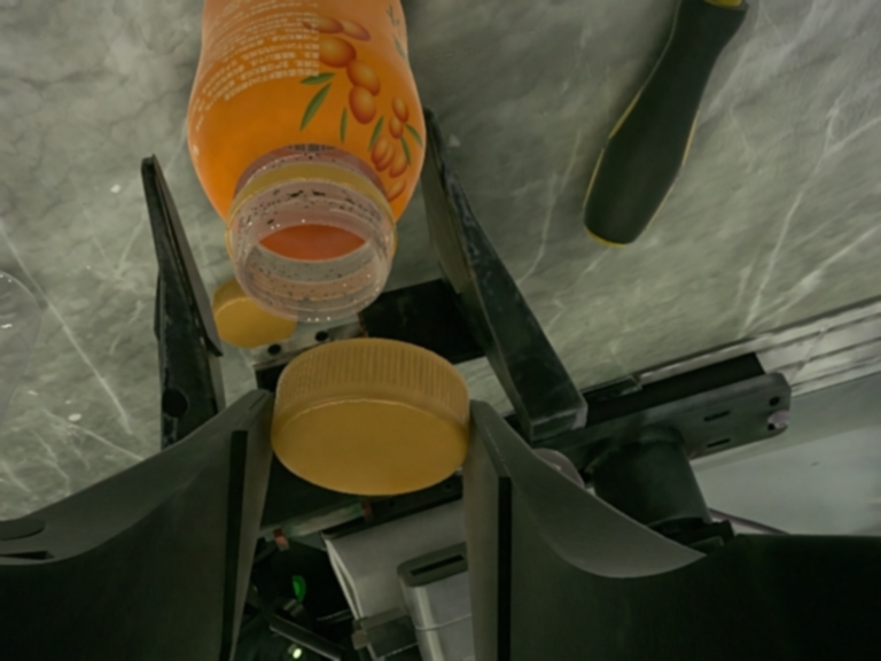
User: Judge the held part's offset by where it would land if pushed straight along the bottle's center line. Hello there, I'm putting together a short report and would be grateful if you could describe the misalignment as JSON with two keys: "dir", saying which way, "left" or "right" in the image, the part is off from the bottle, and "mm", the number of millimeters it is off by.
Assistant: {"dir": "right", "mm": 11.5}

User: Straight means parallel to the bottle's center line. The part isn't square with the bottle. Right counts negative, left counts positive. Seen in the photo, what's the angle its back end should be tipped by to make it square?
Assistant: -7.9°

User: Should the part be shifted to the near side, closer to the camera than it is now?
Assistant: Yes

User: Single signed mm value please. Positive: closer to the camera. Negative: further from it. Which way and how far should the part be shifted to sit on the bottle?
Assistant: 5.9

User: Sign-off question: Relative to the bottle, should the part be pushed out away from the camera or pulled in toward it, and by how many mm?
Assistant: In toward the camera, 5.9 mm
